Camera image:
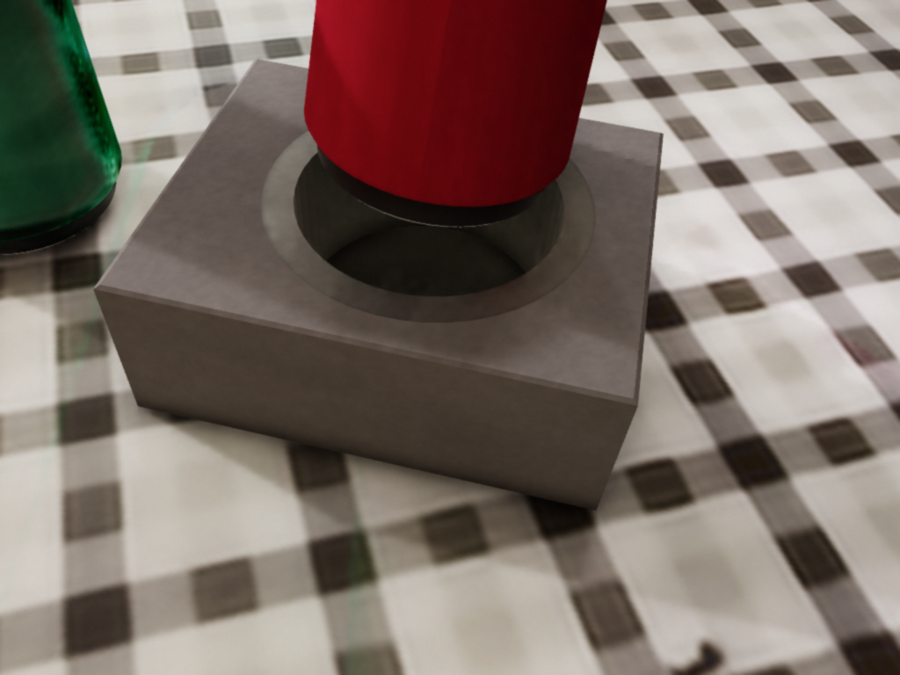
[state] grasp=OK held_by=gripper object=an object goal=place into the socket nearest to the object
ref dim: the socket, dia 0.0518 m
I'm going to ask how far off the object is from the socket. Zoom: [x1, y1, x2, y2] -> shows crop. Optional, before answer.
[210, 0, 690, 480]
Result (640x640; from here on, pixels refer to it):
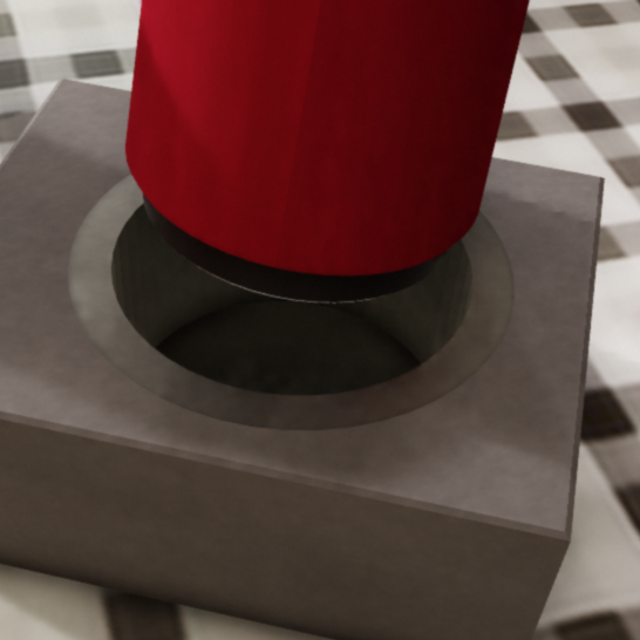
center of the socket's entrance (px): (293, 263)
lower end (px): (297, 212)
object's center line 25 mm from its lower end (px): (326, 48)
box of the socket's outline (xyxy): [112, 157, 472, 395]
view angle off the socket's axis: 49.8°
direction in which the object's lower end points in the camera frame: [-0.16, 0.71, 0.69]
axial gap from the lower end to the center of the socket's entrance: 3.9 mm
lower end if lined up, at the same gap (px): (294, 242)
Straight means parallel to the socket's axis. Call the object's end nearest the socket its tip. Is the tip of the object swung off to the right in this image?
No.
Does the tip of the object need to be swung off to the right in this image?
Yes.
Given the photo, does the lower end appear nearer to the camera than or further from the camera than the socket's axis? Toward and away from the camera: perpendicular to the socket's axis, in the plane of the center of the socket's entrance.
further
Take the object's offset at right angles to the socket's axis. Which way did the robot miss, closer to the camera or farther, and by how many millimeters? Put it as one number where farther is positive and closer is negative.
+6.8 mm
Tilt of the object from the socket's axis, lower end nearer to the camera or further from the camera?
nearer
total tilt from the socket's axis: 8.1°
